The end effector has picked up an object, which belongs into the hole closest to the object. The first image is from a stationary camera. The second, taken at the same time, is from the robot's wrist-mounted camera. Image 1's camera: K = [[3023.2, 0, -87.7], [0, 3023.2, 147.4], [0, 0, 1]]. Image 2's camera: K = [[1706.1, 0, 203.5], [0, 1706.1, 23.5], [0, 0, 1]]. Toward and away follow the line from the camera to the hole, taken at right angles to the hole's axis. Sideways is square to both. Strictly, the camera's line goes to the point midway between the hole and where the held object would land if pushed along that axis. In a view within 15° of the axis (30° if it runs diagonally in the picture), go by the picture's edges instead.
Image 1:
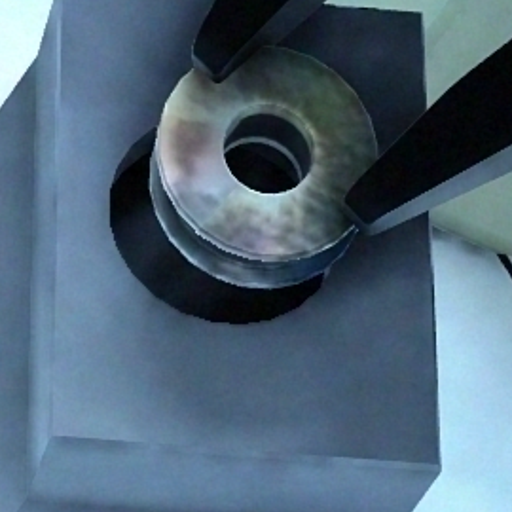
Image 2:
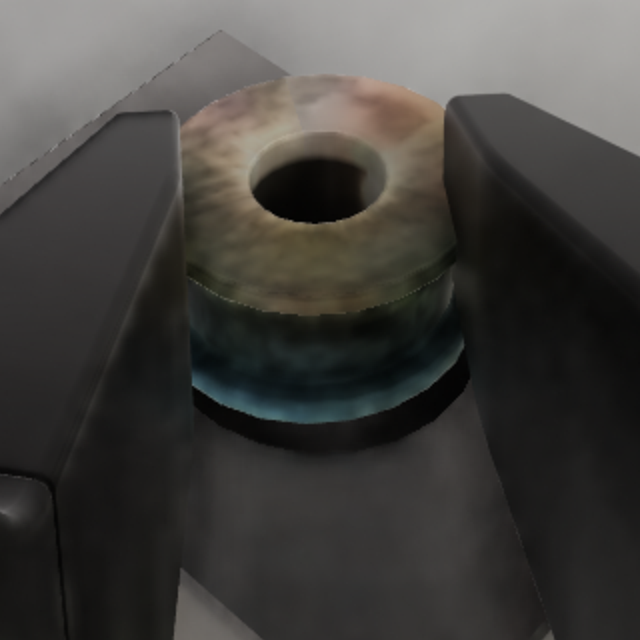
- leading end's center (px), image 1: (255, 184)
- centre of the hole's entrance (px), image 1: (224, 216)
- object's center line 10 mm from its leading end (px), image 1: (275, 154)
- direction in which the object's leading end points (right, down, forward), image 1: [-0.09, 0.31, 0.95]
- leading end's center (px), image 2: (314, 300)
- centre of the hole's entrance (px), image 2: (315, 311)
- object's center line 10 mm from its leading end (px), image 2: (307, 194)
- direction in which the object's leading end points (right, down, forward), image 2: [0.09, 0.80, 0.59]
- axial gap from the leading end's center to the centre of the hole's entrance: 4.8 mm
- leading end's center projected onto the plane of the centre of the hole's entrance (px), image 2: (310, 342)
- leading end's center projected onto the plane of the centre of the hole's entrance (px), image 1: (246, 204)
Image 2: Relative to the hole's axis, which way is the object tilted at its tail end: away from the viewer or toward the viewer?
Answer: away
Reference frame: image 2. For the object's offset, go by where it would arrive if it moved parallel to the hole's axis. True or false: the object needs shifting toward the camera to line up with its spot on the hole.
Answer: False
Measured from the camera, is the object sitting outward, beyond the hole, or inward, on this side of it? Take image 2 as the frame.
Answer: Inward
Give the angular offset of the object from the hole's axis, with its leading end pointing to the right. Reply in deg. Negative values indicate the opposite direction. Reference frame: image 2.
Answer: +6.8
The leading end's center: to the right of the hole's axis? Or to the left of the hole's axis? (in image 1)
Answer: right
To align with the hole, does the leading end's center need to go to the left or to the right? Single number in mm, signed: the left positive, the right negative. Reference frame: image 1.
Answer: +1.6
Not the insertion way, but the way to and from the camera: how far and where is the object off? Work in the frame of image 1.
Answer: 2.4 mm too far from the camera
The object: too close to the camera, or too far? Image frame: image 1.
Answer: Too far
